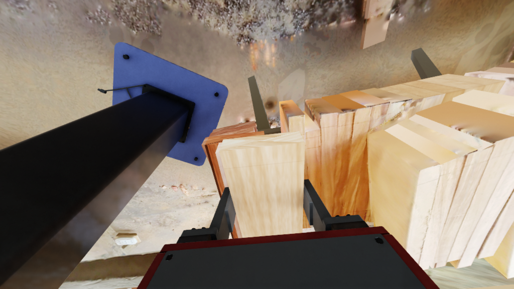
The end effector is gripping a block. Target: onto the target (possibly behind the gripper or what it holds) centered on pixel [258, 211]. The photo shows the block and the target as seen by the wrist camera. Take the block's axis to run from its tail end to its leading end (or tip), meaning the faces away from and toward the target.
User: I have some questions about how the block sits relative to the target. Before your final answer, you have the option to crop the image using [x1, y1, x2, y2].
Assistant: [100, 9, 380, 289]
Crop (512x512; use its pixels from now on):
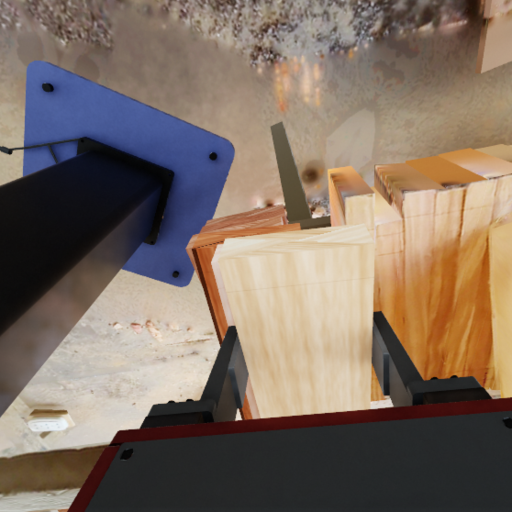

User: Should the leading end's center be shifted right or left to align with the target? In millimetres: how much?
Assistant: 14.4 mm left

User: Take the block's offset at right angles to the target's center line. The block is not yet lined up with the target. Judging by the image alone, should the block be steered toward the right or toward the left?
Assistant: Toward the left

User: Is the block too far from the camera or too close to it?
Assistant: Too close to the camera, by 21.1 mm.

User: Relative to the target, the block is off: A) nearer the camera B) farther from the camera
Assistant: A

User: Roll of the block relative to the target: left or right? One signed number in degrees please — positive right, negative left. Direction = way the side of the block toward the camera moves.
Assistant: -1

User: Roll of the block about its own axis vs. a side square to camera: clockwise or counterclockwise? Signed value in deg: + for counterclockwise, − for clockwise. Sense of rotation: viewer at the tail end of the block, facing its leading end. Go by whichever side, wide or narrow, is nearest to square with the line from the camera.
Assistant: 1

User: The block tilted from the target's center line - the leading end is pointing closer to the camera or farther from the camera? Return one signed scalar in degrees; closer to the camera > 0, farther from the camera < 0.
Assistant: 1

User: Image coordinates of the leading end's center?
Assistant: x=309, y=358

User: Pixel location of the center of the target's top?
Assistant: x=289, y=369

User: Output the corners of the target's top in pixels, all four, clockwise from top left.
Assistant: x=210, y=262, x=335, y=249, x=342, y=440, x=260, y=448

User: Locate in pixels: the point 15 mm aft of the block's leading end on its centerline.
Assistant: x=310, y=377

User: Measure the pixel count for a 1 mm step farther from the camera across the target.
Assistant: 0.9

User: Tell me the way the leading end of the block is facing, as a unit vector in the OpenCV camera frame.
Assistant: [-0.01, -0.50, 0.87]

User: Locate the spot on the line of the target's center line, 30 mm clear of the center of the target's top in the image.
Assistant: x=291, y=407

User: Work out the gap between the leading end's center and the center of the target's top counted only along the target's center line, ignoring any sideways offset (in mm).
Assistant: 9.2

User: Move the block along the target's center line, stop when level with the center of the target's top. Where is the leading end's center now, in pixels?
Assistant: x=308, y=348
